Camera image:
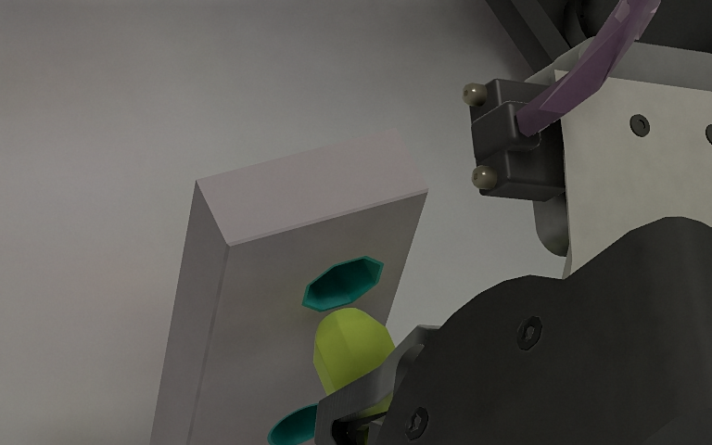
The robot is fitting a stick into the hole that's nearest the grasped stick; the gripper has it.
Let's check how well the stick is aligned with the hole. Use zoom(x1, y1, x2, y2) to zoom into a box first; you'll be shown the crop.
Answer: zoom(230, 240, 410, 420)
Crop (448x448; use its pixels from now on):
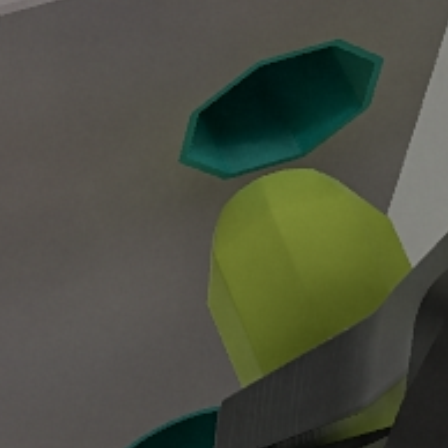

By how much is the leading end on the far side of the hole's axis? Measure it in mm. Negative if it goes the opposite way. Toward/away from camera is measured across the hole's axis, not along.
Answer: 9.7

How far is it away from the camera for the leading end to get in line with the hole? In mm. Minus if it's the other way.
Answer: -9.7

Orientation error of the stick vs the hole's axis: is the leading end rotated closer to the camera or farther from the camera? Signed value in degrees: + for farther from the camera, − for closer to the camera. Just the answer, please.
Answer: 11

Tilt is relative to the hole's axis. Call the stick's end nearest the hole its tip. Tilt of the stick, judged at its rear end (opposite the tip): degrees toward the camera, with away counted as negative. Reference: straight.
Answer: 11°

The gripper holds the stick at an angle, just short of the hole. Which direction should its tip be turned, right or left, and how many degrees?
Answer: Left, 3 degrees

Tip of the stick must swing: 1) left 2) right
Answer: 1

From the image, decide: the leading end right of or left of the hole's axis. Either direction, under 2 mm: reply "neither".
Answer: Left
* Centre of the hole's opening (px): (281, 110)
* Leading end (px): (276, 211)
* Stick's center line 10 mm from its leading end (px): (309, 285)
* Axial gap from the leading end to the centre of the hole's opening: 4.9 mm
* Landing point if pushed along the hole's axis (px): (257, 172)
